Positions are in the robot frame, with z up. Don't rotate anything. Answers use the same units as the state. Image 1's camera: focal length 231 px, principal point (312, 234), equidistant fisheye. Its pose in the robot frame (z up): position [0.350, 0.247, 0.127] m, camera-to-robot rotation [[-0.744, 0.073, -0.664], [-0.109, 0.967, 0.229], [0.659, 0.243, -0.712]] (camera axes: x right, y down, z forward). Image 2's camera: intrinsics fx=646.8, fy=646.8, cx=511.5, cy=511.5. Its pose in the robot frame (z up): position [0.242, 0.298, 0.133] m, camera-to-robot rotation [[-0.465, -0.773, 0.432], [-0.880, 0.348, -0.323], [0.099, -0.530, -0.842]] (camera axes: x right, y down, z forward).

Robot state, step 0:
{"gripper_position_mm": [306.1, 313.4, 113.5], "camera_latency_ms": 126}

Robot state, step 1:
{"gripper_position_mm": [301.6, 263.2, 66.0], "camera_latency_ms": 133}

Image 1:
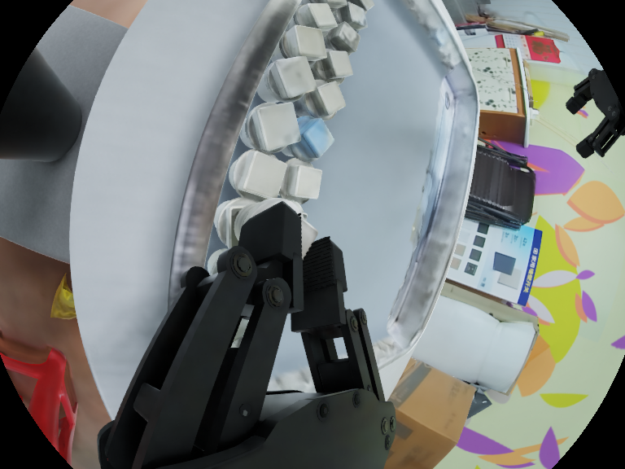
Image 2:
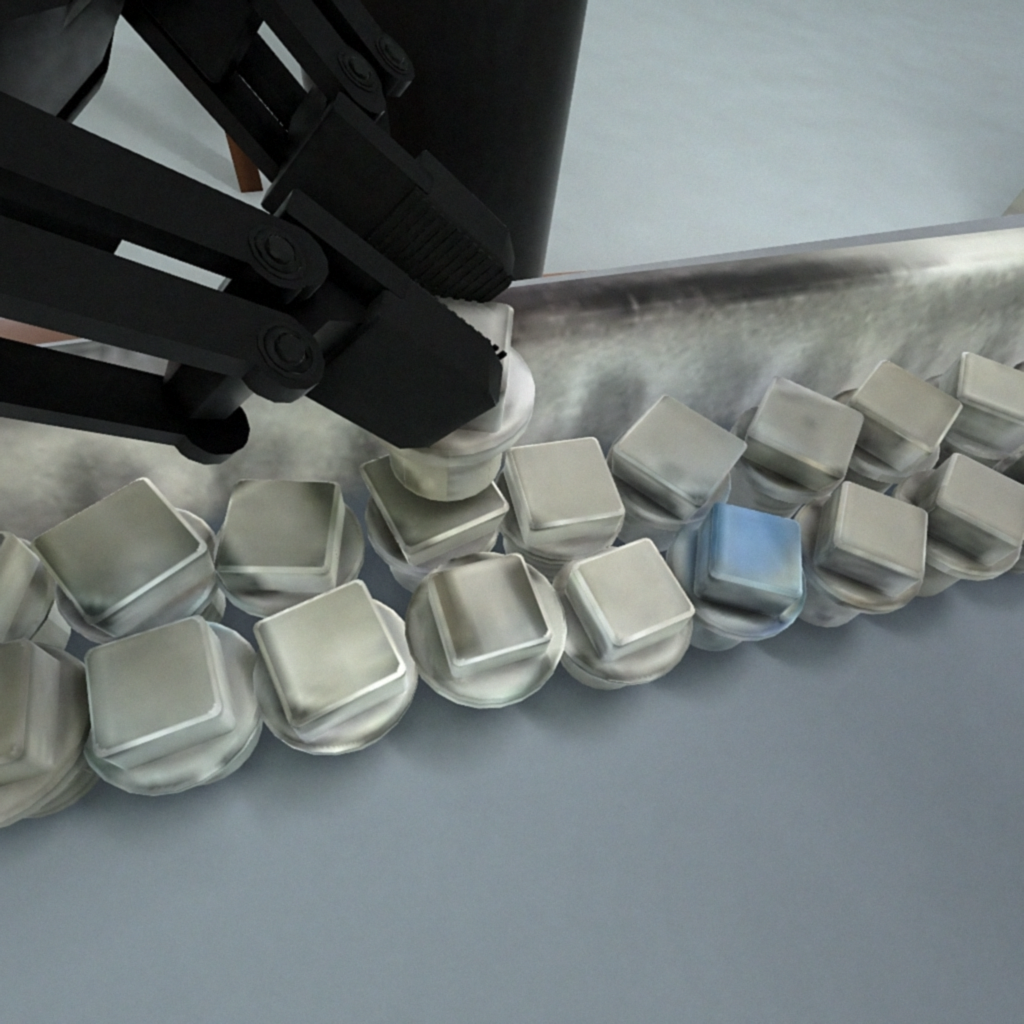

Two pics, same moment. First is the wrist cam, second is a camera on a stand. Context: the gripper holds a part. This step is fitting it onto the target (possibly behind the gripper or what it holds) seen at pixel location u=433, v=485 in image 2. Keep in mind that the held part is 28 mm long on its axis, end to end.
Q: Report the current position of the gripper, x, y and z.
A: [301.6, 263.2, 66.0]
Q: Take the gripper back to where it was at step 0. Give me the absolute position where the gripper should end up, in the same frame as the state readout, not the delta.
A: [306.1, 313.4, 113.5]
